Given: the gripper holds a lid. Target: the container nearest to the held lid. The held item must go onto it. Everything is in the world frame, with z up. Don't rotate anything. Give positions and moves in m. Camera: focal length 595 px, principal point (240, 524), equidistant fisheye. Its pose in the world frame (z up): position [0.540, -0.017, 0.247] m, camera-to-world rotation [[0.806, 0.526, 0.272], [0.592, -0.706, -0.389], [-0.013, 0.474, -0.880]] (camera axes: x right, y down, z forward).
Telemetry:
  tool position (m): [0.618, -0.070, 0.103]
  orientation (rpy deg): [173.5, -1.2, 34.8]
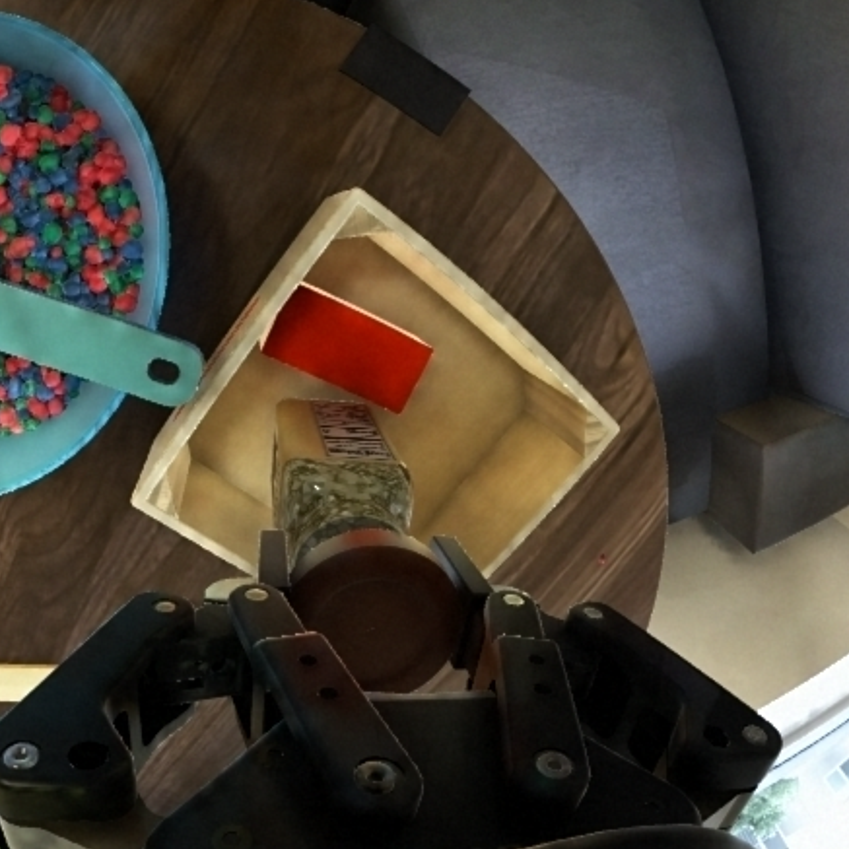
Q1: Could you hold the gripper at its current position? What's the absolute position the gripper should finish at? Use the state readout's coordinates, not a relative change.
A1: [0.618, -0.070, 0.103]

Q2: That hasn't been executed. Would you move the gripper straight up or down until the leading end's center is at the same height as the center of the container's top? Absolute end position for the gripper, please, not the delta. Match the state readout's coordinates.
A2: [0.618, -0.070, 0.081]
